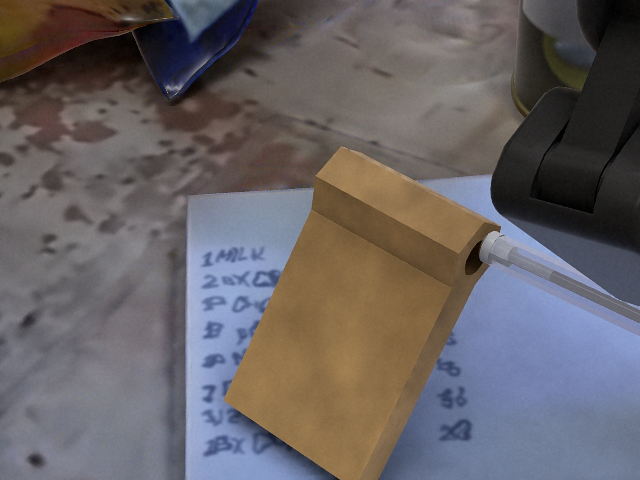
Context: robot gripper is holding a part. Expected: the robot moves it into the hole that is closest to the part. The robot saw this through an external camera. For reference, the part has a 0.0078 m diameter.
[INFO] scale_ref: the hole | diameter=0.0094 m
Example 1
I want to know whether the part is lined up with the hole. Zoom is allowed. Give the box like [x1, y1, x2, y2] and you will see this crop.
[440, 140, 620, 320]
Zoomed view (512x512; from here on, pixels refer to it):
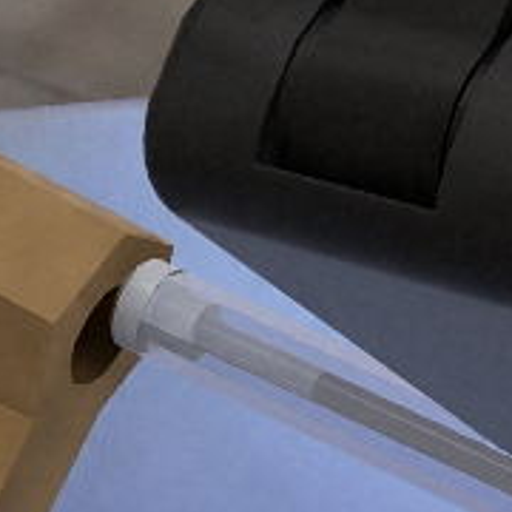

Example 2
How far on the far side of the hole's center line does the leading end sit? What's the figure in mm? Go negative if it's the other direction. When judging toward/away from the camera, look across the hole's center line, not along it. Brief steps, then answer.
Leading end at (131, 298), hole at (104, 334)
Gap along the axis ≈ 0.6 mm
Pushed straight in, it lands at (125, 295)
Its miss has a component of 0.3 px to the far side
Scale that way ≈ 4.87 px/mm
Offset = 0.3 / 4.87 = 0.1 mm
=> 0.1

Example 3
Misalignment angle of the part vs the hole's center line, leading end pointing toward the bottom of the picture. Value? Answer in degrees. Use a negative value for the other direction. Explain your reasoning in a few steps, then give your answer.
Leading end at (131, 298)
30 mm back along its center line: (451, 447)
If it were straight, that would be at (443, 464)
The difference has a component of 18.8 px toward the top of the picture
At about 12.76 px/mm, that's 18.8 / 12.76 = 1.5 mm
Its rear end leans asin(1.5 / 30) = 3° that way, so its leading end points toward the bottom of the picture
=> 3
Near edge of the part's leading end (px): (114, 289)
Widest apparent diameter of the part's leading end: 95 px
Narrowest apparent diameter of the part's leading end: 38 px
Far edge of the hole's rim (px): (125, 344)
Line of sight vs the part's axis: 66 deg
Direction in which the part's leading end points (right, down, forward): [-0.78, -0.39, 0.50]
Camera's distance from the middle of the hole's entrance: 32.6 cm
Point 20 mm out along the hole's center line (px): (307, 443)
